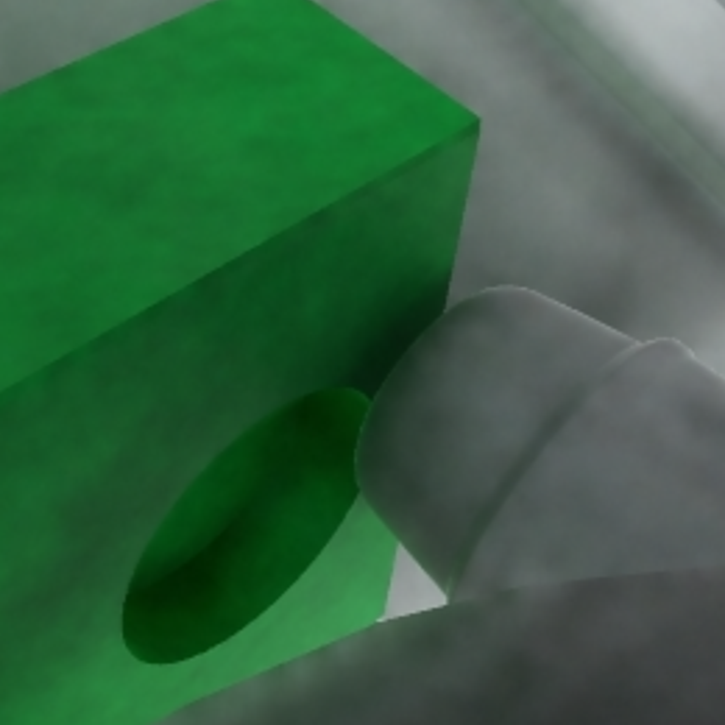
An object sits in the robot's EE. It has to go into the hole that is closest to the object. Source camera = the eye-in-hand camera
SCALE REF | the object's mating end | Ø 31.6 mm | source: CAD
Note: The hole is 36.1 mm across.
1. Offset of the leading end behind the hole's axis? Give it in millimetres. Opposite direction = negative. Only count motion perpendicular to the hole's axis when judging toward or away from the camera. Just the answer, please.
2.7
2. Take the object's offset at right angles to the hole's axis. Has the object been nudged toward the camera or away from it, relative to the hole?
Away from it
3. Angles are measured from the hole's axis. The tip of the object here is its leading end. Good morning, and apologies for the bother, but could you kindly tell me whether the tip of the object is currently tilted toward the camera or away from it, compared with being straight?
Toward
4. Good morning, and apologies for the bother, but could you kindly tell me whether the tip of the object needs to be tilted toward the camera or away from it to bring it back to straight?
Away
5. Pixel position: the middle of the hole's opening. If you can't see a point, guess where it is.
[256, 527]
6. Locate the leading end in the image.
[424, 376]
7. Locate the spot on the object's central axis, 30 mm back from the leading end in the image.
[641, 543]
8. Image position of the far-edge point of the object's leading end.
[446, 404]
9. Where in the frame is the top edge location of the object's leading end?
[497, 286]
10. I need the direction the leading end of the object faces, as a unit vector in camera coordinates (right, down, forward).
[-0.78, -0.59, 0.22]
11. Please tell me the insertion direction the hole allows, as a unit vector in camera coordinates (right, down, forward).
[-0.76, -0.57, 0.30]
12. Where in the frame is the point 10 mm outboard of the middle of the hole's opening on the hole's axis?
[324, 584]
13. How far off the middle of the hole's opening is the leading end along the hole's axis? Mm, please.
2.6 mm
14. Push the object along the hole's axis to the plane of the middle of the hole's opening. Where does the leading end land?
[406, 363]
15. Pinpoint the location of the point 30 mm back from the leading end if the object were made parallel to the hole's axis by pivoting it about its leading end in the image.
[636, 541]
